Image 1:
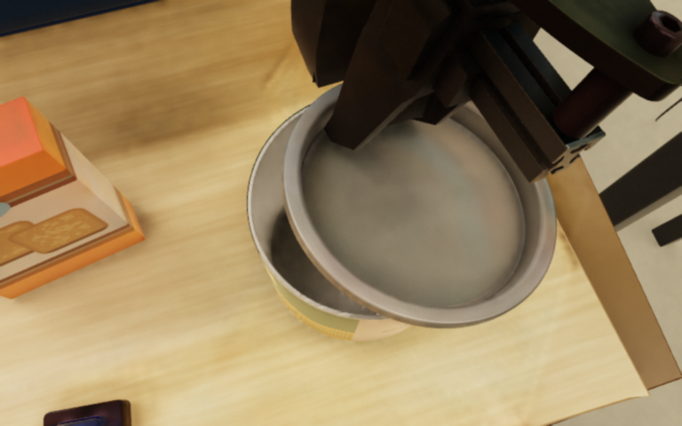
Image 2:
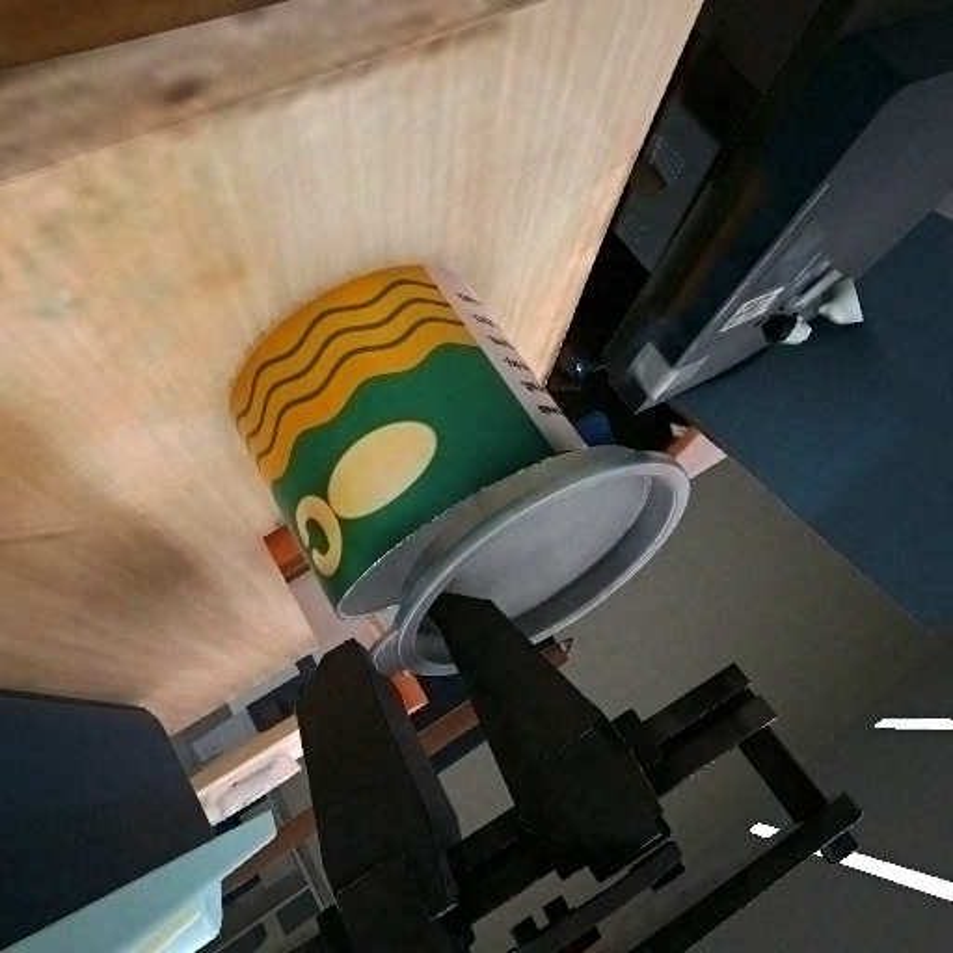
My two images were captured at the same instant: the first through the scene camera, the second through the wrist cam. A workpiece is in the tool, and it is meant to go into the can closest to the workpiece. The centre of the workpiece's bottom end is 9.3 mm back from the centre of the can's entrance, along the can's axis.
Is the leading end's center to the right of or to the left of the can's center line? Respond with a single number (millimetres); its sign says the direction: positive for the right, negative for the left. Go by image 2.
9.6

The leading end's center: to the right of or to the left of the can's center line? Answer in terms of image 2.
Right

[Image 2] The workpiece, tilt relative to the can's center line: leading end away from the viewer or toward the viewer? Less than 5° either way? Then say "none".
Away

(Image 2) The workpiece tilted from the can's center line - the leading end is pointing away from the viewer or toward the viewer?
Away

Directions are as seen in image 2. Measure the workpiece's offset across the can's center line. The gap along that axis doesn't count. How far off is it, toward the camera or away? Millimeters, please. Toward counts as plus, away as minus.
+5.8 mm

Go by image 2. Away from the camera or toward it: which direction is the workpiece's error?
Toward the camera.
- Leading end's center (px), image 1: (413, 202)
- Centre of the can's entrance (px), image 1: (368, 197)
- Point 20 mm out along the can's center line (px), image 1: (375, 165)
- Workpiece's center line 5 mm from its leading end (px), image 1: (420, 192)
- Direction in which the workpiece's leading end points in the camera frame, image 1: [-0.24, 0.46, 0.85]
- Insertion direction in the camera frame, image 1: [-0.02, 0.33, 0.94]
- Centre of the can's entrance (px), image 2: (469, 538)
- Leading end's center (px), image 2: (528, 546)
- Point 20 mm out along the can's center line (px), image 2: (520, 617)
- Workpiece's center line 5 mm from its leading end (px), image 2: (541, 565)
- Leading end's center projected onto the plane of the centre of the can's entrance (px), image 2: (504, 509)
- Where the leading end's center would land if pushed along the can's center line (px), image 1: (407, 214)
